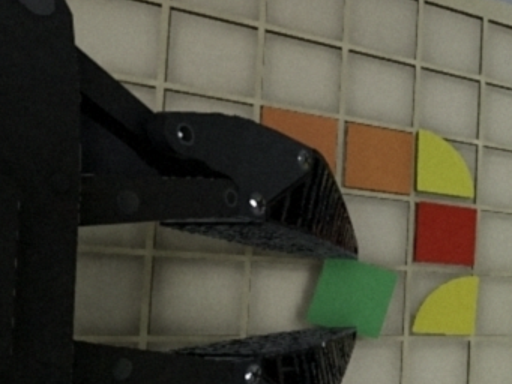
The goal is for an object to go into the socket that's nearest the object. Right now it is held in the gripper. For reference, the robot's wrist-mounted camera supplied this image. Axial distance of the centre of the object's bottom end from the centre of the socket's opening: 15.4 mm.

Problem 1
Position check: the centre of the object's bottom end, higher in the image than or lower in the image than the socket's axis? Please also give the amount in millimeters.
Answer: Higher, 2.5 mm
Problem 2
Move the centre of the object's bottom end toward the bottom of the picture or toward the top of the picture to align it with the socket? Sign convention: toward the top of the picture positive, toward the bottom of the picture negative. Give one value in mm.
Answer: -2.5
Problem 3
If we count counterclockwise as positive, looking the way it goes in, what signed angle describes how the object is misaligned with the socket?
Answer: -15°
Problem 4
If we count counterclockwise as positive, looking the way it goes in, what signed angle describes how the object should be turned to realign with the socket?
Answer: 15°
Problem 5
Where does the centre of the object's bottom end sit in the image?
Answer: [351, 296]
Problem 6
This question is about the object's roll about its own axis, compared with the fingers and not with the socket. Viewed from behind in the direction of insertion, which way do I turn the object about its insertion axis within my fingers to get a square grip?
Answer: Anticlockwise
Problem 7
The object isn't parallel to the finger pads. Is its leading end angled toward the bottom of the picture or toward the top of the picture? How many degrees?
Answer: Hard to tell from this view: probably between 10° up and 19° down. A closer look or another angle would help.
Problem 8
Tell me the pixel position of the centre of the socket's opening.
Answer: [370, 301]
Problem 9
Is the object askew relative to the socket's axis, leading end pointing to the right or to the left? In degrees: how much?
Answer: Can't tell exactly from this view: somewhere between 19° left and 11° right. A closer look or another angle would help.
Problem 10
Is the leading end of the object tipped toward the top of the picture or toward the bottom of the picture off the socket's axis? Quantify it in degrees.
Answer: Unclear from this view: somewhere between 3° up and 27° down. I'd look again from closer, or from another side.
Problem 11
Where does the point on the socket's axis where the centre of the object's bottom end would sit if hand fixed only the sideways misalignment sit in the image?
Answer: [375, 302]
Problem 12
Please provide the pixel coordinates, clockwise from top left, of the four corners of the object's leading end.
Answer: [327, 252], [395, 274], [375, 338], [303, 320]
